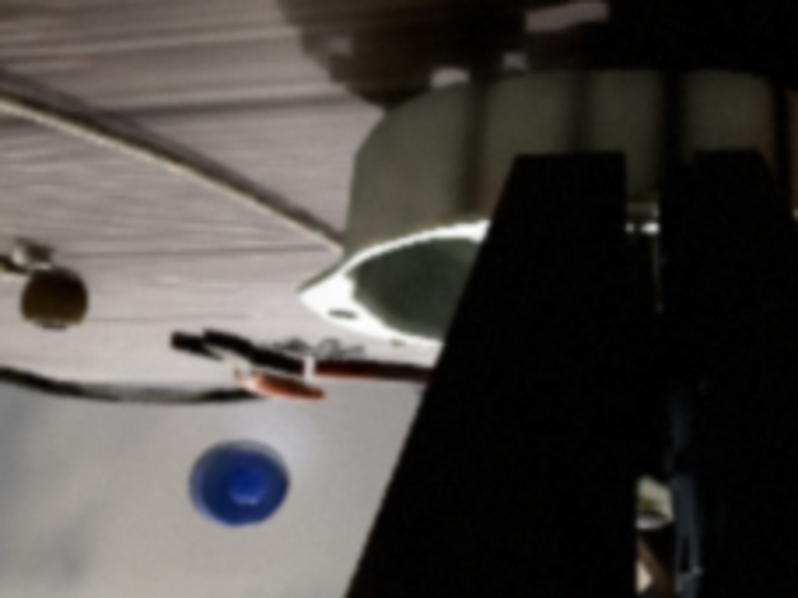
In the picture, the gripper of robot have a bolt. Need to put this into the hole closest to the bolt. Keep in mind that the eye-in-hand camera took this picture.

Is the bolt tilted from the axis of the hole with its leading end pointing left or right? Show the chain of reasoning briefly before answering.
Leading end at x=635, y=236
30 mm back along its center line: x=645, y=516
If it were straight, that would be at x=628, y=535
The difference has a component of 15.0 px right
At about 11.1 px/mm, that's 15.0 / 11.1 = 1.4 mm
Its tail end leans asin(1.4 / 30) = 3° that way, so its leading end points left
=> Left
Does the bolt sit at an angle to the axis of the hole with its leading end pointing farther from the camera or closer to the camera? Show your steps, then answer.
If it were straight, the bolt would be seen about 72° from end-on
It's seen about 52° from end-on
Its tail end leans 72 - 52 = 20° closer to the camera, so its leading end points farther from the camera
=> Farther
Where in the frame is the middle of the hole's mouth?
x=637, y=219
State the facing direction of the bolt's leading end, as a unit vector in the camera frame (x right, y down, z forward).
[-0.02, -0.85, 0.53]
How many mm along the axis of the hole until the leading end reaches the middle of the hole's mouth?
1.9 mm
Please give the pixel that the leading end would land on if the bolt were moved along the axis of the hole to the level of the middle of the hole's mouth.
x=636, y=219
